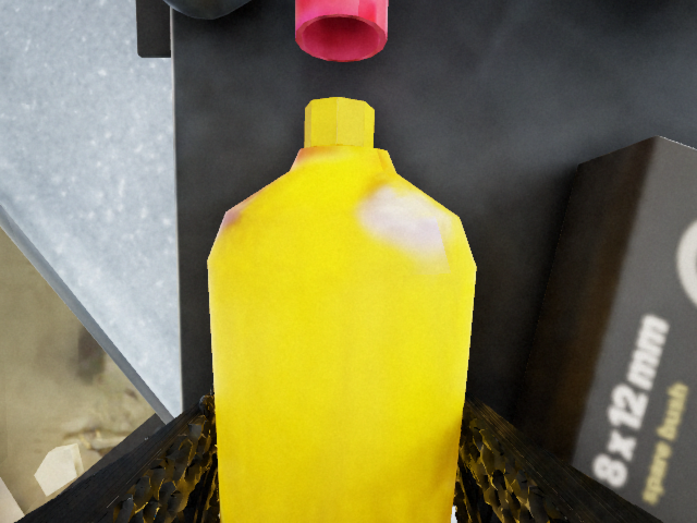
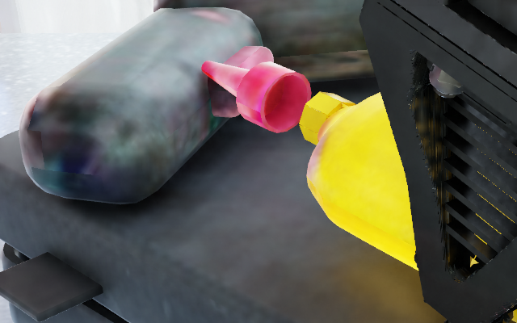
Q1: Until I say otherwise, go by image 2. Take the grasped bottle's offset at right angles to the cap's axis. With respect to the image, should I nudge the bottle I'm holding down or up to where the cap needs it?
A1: down

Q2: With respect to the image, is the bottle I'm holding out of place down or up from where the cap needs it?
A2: up
